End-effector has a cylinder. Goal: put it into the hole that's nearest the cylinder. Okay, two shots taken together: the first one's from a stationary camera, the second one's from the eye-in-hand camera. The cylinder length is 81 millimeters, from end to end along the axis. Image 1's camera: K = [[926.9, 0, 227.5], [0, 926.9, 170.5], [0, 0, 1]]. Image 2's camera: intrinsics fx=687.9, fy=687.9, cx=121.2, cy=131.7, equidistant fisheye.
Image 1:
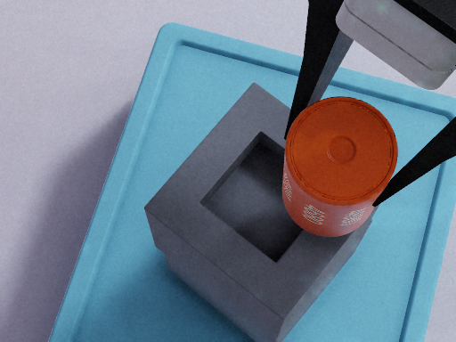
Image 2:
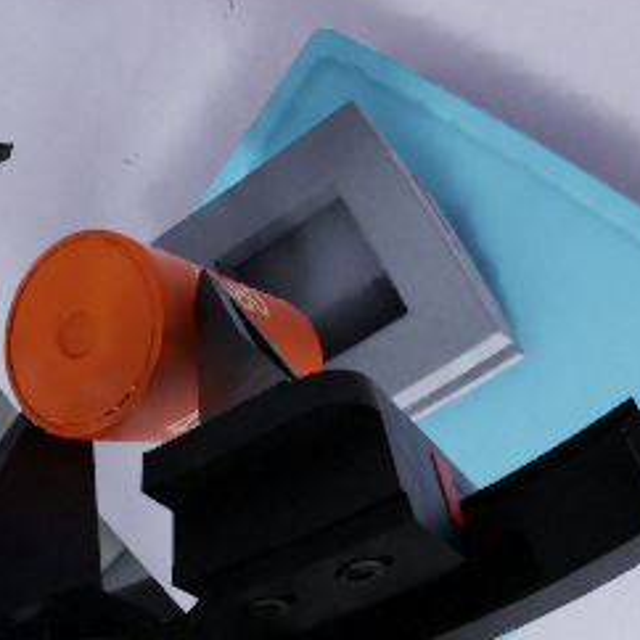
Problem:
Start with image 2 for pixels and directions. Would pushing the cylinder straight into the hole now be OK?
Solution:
No. Tilt the cylinder's back end 4 degrees toward the bottom of the picture and 4 degrees to the near side, pivoting on its leading end. Shift the cylinder 28.7 mm toward the top of the picture and 7.1 mm to the near side. Then slide it straight in.
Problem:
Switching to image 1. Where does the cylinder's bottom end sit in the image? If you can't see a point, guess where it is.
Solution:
(328, 191)
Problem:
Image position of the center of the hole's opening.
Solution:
(268, 195)
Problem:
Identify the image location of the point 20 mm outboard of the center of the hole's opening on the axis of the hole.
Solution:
(270, 183)
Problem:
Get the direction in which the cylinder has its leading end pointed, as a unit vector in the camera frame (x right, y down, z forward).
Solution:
[0.04, 0.23, 0.97]
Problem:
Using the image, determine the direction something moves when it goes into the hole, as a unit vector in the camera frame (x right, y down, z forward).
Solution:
[0.00, 0.32, 0.95]
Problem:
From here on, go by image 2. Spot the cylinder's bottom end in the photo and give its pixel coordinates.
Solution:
(253, 370)
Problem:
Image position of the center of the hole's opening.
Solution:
(304, 285)
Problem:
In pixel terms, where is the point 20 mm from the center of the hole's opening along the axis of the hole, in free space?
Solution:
(281, 277)
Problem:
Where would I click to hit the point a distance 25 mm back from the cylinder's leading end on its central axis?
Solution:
(211, 361)
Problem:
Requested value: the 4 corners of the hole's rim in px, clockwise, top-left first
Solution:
(211, 261), (332, 179), (409, 311), (273, 392)
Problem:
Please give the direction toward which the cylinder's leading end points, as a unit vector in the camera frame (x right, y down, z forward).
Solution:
[0.62, 0.37, 0.69]
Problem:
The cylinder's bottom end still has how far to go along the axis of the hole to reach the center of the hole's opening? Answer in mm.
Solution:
10.9 mm
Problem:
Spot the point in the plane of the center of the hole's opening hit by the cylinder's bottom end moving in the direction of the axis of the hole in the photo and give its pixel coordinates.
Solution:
(267, 370)
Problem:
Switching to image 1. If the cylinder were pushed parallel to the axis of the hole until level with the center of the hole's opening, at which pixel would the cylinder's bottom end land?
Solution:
(326, 197)
